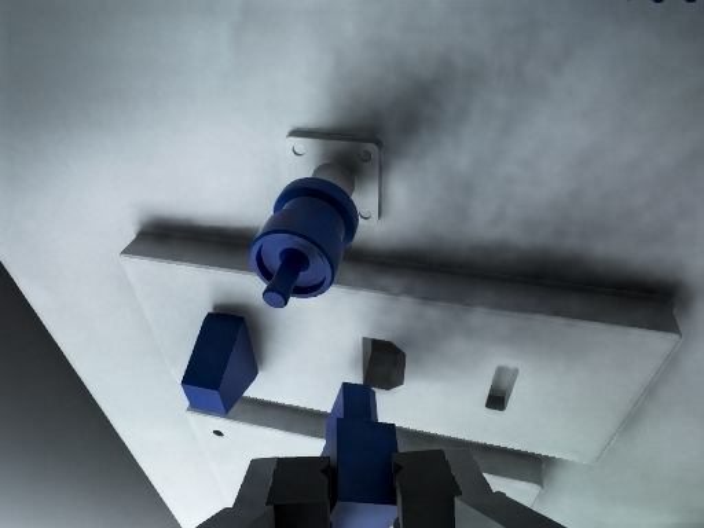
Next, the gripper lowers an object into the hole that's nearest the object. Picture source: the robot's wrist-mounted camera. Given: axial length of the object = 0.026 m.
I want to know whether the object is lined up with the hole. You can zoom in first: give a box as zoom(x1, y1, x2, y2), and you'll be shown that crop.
zoom(230, 258, 500, 528)
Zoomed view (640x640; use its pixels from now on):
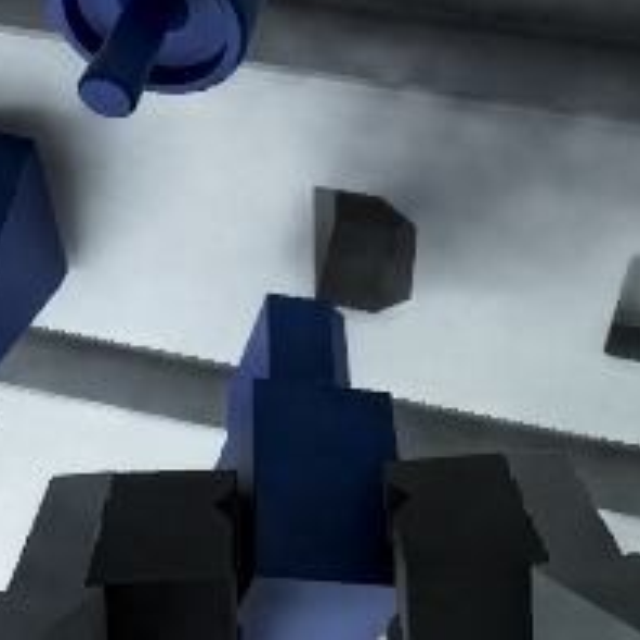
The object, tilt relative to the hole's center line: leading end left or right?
left
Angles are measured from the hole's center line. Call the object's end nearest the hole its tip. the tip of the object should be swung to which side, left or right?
right
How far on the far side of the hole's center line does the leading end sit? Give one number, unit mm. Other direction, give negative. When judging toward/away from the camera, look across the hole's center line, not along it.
5
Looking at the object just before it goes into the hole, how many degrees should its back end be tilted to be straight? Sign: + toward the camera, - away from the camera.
-4°
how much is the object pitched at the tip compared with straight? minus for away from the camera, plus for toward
-4°
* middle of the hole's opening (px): (359, 254)
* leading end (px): (286, 349)
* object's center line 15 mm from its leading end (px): (293, 501)
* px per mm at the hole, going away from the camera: 6.1
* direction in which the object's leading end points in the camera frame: [-0.04, -0.63, 0.78]
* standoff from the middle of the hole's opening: 9 mm
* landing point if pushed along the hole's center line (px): (306, 273)
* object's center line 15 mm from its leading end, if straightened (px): (247, 499)
